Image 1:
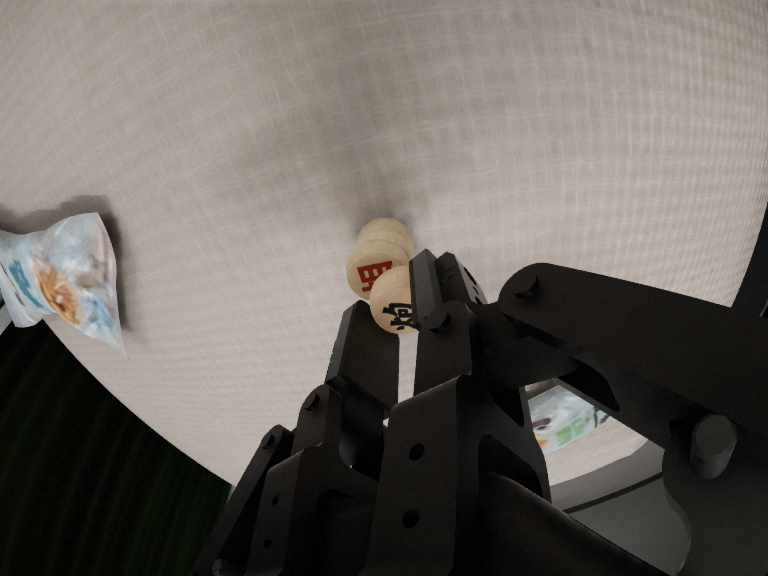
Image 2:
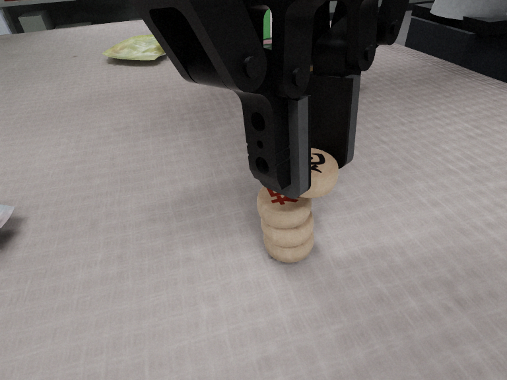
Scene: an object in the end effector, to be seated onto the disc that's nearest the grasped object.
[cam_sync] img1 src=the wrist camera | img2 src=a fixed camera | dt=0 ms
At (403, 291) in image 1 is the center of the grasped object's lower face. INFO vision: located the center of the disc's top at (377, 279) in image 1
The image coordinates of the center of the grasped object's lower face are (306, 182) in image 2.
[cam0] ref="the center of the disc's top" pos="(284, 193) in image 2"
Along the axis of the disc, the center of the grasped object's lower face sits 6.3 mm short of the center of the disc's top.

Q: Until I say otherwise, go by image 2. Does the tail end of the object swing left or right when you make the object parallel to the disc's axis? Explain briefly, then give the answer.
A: Leading end at (306, 182)
10 mm back along its center line: (309, 162)
If it were straight, that would be at (307, 162)
The difference has a component of 1.9 px right
At about 2.49 px/mm, that's 1.9 / 2.49 = 0.8 mm
Its tail end leans asin(0.8 / 10) = 5° that way, so its leading end points left
=> Left
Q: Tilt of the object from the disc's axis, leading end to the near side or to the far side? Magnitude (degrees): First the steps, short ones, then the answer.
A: If it were straight, the object would be seen about 53° from end-on
It's seen about 54° from end-on
Its tail end leans 54 - 53 = 1° to the far side, so its leading end points to the near side
=> Near side, 1°
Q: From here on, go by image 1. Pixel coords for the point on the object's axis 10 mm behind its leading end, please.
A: (407, 309)
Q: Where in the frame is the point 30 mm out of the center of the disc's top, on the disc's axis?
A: (376, 338)
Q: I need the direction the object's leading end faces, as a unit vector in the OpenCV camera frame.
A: [-0.07, -0.61, 0.79]
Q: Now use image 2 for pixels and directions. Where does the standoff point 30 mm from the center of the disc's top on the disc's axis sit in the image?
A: (285, 133)
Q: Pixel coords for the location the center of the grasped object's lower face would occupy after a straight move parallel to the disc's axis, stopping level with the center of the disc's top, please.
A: (305, 193)
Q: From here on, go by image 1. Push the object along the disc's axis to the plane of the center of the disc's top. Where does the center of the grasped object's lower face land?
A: (402, 280)
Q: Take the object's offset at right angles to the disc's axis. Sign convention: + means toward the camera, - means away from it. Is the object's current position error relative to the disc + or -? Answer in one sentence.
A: The error is -.
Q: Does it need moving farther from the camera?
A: No.
